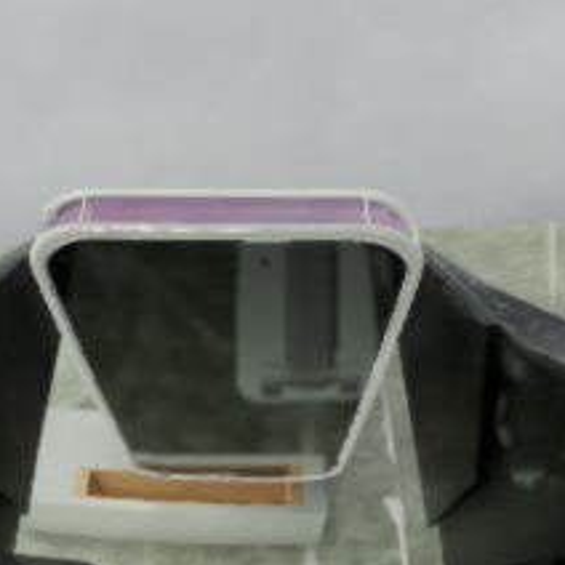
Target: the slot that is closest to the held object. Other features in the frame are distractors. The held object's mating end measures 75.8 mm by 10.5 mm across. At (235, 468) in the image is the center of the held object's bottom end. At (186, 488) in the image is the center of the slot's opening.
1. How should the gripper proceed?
Tilt the held object's rear end 6° farther from the camera, pivoting on its leading end. Move the held object 19 mm left and 1 mm closer to the camera. Then guide it straight in.
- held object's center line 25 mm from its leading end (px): (234, 447)
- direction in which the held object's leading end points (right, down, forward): [0.05, 0.68, 0.73]
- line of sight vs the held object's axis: 17°
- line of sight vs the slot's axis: 22°
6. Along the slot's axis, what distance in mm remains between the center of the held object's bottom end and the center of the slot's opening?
Hard to tell from this far: roughly 0 to 20 mm. A closer look would settle it.
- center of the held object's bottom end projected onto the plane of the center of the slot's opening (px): (236, 476)
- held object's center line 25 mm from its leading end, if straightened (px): (232, 440)
